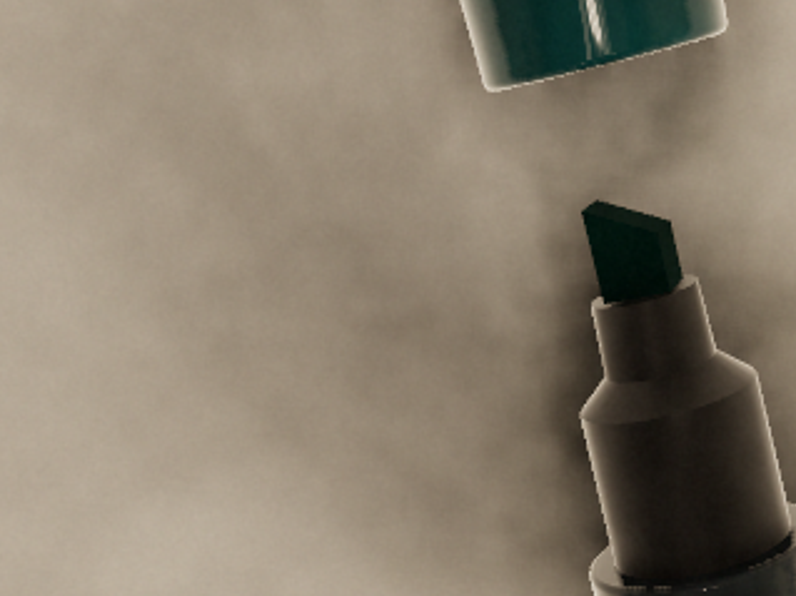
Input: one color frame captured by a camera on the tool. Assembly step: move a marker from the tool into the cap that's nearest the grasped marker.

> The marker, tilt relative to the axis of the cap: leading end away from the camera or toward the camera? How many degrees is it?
Toward, 2.7°
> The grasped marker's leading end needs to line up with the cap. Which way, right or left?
Right
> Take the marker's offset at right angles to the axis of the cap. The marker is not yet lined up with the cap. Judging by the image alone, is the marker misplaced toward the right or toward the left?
Toward the left
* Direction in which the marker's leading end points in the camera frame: [-0.25, -0.89, -0.38]
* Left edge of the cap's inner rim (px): (506, 87)
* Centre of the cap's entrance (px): (606, 62)
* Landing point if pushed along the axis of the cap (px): (581, 69)
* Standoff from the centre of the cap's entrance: 8.2 mm
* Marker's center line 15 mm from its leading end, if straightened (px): (660, 423)
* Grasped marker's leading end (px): (610, 200)
